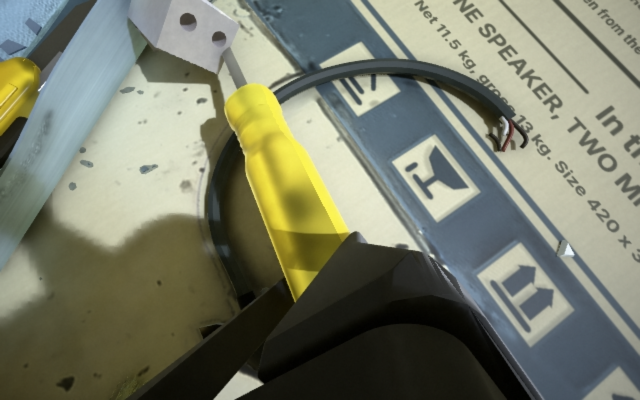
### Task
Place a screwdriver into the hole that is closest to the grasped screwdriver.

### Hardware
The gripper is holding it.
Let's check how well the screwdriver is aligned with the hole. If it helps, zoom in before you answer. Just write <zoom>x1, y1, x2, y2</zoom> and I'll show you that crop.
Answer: <zoom>190, 0, 290, 100</zoom>
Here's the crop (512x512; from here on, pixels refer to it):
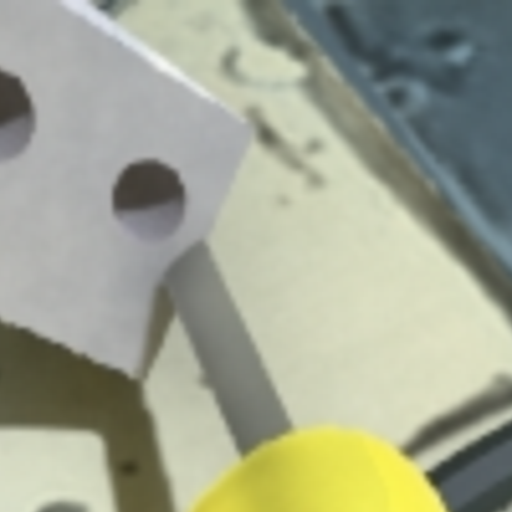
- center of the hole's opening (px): x=149, y=202
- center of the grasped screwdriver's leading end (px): x=182, y=257
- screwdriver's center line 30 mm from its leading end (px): x=261, y=429
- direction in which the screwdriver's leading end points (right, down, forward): [-0.41, -0.81, 0.42]
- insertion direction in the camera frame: [-0.62, -0.65, 0.44]
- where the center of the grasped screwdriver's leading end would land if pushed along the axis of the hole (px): x=169, y=246
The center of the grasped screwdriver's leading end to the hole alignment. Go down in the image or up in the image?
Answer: up
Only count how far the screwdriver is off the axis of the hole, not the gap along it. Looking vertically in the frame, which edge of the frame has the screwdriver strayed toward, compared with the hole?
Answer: The bottom edge
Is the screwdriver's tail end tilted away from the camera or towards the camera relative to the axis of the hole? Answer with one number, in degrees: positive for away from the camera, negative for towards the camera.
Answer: -3
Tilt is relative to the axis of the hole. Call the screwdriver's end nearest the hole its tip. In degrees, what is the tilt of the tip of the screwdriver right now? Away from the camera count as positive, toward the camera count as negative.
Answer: +3°
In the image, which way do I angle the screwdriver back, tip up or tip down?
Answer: Tip down
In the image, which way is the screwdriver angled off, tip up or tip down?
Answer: Tip up
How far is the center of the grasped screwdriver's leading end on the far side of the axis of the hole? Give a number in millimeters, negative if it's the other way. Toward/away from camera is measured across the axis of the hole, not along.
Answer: 4.5
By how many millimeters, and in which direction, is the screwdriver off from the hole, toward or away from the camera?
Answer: 4.5 mm away from the camera
